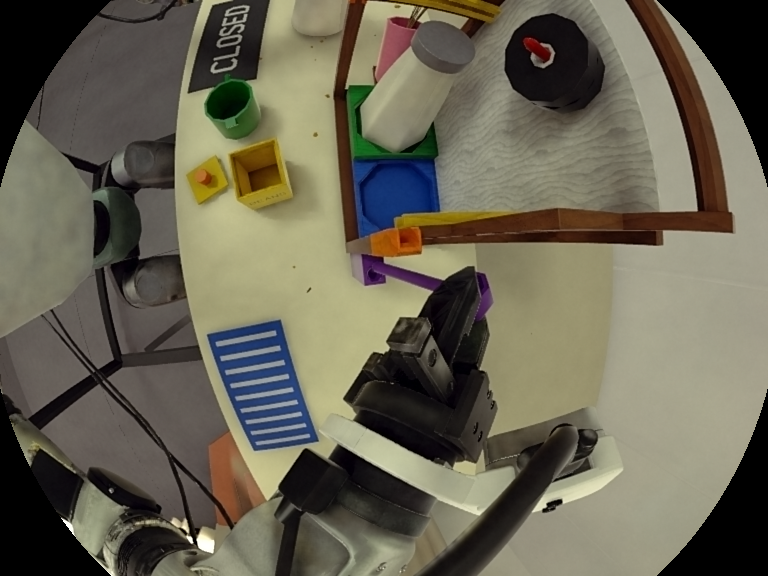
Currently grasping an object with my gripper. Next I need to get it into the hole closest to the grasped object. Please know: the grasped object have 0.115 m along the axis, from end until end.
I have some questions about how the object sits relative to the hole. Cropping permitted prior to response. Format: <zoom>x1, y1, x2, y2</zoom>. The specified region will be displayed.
<zoom>330, 230, 430, 330</zoom>
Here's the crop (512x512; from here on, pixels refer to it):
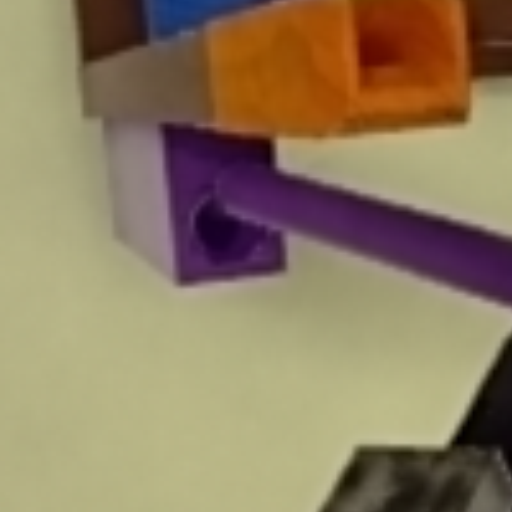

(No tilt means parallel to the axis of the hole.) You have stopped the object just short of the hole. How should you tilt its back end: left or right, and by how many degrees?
Left, 21°

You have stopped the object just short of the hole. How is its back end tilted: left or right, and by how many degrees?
Right, 21°

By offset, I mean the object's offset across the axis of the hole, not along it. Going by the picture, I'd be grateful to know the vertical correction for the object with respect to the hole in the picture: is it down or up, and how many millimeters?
Down, 7 mm

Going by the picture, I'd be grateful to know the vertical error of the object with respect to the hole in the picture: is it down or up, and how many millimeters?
Up, 7 mm

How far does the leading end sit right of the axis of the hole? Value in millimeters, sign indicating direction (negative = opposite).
0

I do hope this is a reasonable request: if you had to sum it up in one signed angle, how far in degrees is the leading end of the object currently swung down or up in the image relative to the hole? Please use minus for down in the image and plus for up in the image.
+7°

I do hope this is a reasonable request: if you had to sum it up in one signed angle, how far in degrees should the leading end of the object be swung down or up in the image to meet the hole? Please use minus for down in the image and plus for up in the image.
-7°

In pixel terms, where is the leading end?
(232, 184)

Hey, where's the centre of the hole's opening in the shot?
(227, 224)

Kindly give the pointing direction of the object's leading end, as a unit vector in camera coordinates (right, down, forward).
[-0.56, -0.23, 0.80]

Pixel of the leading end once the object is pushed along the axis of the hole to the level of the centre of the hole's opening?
(228, 183)

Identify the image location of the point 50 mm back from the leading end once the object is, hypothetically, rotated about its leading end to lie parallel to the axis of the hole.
(306, 205)
